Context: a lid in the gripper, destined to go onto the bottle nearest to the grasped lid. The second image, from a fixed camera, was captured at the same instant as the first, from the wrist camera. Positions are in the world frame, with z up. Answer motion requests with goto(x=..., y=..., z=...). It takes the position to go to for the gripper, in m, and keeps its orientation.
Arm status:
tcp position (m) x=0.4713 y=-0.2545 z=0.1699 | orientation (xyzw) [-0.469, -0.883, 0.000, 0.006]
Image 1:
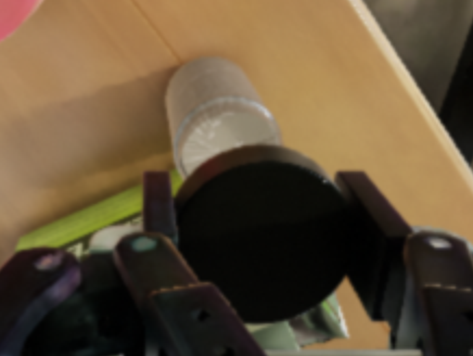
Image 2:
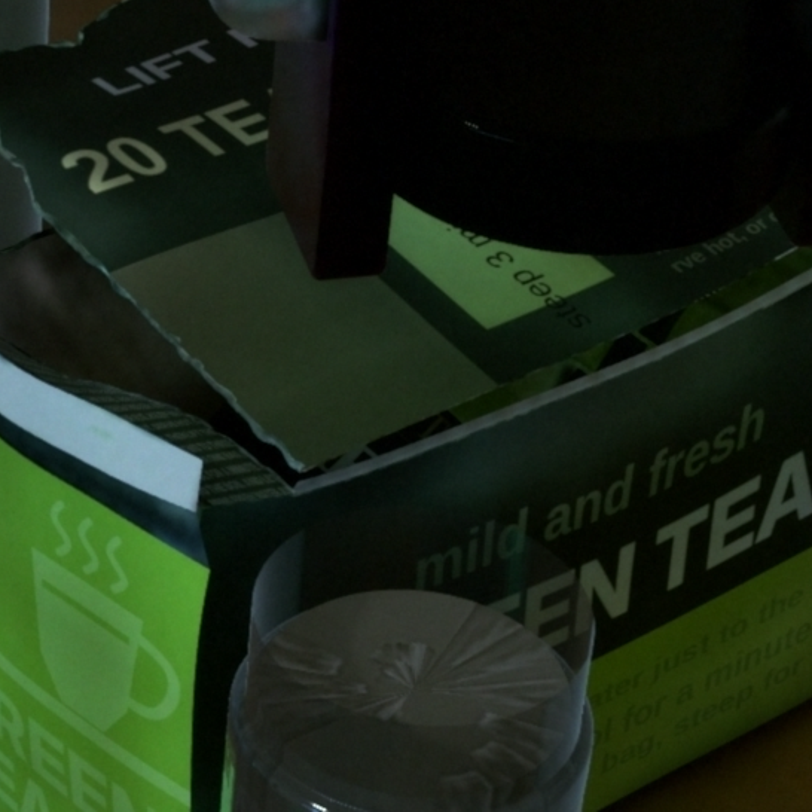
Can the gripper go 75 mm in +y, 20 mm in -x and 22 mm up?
goto(x=0.4513, y=-0.1795, z=0.1919)
